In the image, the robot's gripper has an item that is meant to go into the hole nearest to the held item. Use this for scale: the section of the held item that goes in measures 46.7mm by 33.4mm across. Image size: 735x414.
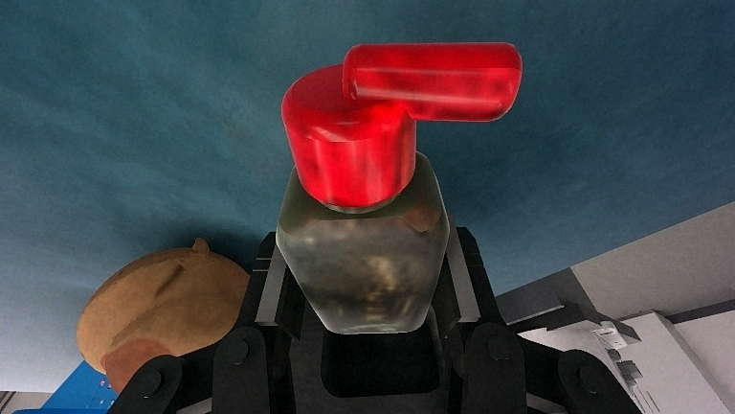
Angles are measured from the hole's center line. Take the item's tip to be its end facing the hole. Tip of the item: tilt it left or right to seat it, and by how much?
Right by 3.3°
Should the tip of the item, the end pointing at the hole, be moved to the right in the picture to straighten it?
Yes
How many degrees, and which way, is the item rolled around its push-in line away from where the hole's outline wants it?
1.8° clockwise.
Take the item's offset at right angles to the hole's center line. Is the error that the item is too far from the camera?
Yes
